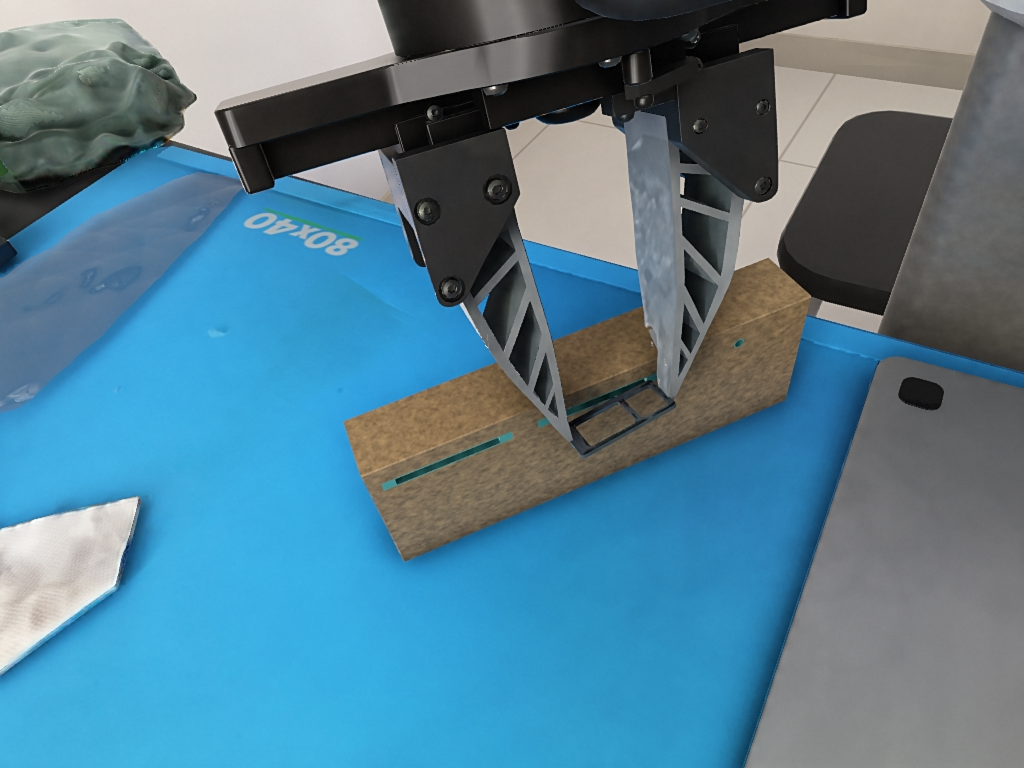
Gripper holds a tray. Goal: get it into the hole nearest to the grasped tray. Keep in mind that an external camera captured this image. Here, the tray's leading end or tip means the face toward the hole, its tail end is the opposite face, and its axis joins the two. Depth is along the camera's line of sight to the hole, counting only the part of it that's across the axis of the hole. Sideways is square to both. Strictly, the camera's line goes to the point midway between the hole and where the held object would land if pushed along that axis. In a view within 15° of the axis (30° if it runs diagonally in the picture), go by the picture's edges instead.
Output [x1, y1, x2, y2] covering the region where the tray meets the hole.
[510, 350, 680, 520]
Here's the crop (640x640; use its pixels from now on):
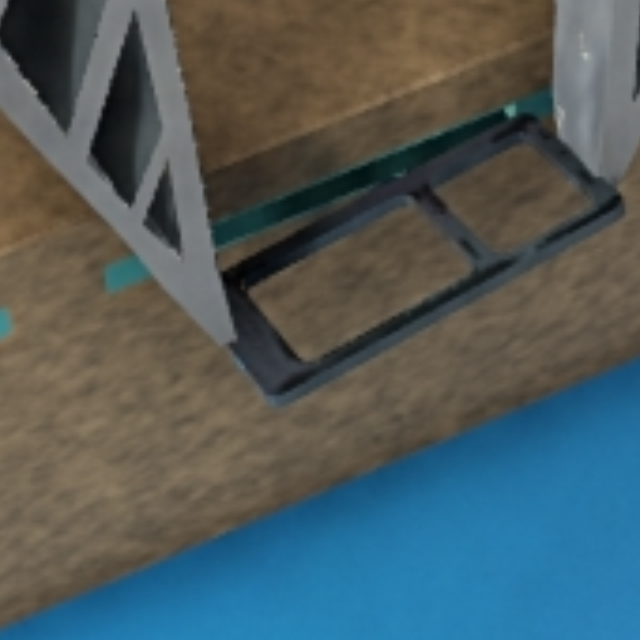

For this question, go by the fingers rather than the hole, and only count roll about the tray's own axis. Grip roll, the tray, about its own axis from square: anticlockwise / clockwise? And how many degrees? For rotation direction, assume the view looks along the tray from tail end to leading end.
9 degrees anticlockwise

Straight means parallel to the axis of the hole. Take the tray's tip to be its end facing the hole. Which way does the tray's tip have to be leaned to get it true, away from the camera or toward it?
Toward

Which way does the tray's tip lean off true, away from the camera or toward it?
Away

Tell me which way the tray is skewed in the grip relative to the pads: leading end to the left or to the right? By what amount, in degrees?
2 degrees left

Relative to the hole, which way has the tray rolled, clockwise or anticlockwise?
Anticlockwise

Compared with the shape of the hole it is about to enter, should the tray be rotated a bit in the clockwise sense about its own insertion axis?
Yes

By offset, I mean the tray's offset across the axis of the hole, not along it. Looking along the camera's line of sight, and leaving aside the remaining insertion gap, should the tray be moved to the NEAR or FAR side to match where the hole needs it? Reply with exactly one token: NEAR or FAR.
FAR

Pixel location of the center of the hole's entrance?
x=335, y=187

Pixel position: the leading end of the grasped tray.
x=359, y=204

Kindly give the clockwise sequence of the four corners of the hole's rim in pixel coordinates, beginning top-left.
x=150, y=251, x=515, y=104, x=514, y=126, x=153, y=272

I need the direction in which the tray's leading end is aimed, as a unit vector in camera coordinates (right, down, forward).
[-0.35, -0.54, 0.77]

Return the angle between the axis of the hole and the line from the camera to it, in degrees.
54

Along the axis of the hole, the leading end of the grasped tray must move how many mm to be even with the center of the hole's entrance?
4.4 mm

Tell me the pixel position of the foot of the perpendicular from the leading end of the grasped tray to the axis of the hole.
x=361, y=225

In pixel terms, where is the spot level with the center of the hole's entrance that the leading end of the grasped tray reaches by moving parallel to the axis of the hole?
x=334, y=167

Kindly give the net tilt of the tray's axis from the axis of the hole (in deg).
10
